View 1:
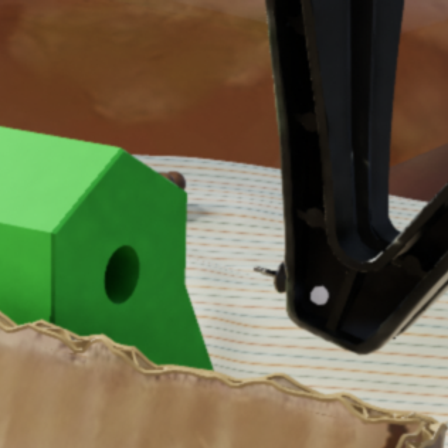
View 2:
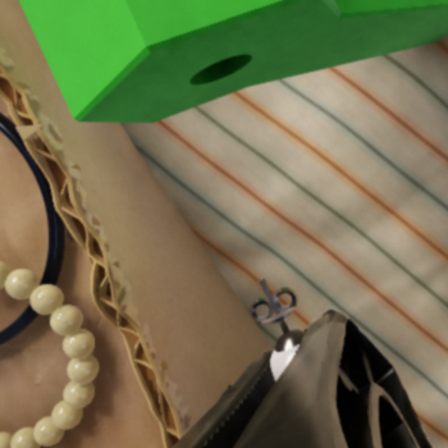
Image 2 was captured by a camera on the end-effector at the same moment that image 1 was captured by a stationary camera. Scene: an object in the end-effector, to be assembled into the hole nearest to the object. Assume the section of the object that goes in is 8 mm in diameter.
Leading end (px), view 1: (254, 268)
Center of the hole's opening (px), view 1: (122, 274)
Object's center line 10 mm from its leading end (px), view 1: (311, 284)
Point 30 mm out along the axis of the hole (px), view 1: (287, 308)
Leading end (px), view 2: (260, 278)
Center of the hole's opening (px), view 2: (221, 70)
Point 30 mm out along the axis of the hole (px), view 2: (312, 274)
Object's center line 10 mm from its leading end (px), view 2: (293, 346)
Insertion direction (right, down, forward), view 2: [-0.40, -0.91, -0.06]
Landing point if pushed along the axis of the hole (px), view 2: (171, 80)
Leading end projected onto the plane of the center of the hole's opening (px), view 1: (105, 238)
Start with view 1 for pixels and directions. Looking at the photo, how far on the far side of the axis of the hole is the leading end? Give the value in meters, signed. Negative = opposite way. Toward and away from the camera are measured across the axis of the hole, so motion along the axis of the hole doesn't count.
-0.0062
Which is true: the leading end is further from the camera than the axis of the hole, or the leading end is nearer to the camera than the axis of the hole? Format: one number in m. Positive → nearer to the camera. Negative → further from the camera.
0.0062
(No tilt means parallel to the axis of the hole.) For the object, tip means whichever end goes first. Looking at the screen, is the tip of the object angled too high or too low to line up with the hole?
Too high
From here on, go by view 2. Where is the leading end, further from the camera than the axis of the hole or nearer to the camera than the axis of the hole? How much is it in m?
Nearer, 0.0046 m
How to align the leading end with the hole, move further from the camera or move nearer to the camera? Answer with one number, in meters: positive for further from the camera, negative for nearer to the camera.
0.0046
